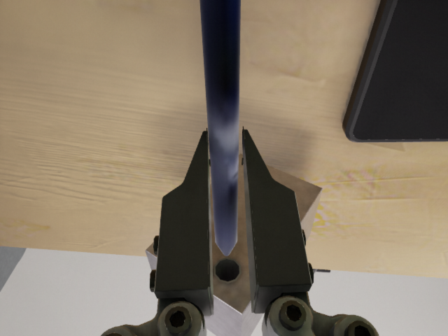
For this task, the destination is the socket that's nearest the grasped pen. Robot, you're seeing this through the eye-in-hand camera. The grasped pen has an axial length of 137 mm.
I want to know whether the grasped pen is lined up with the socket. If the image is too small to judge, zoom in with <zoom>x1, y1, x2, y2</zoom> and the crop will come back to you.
<zoom>140, 190, 260, 310</zoom>
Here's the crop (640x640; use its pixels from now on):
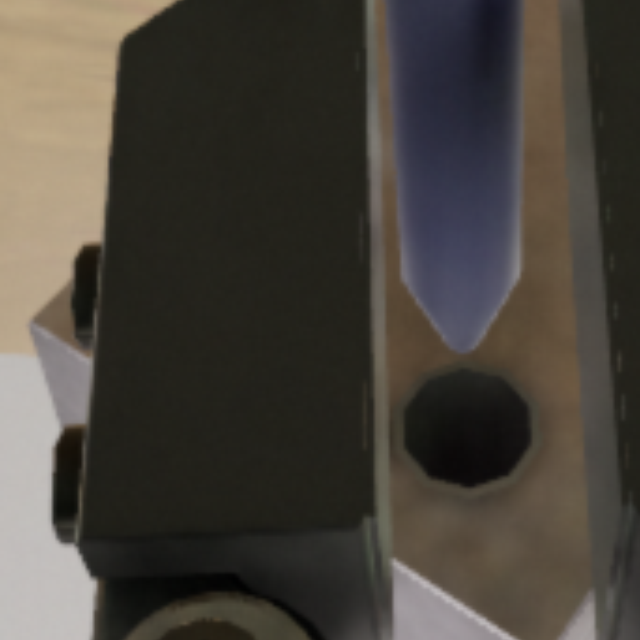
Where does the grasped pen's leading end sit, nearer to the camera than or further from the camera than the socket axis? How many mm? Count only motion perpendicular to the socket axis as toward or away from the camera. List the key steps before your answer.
Leading end at (462, 338), socket at (467, 426)
Gap along the axis ≈ 6.7 mm
Pushed straight in, it lands at (463, 376)
Its miss has a component of 50.5 px further from the camera
Scale that way ≈ 9.23 px/mm
Offset = 50.5 / 9.23 = 5.5 mm
So: 5.5 mm further
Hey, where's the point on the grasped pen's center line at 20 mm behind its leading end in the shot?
(459, 211)
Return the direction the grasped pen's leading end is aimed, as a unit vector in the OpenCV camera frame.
[0.02, 0.73, 0.68]
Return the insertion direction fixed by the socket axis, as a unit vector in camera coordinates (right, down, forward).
[0.02, 0.73, 0.68]
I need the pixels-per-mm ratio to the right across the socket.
10.5
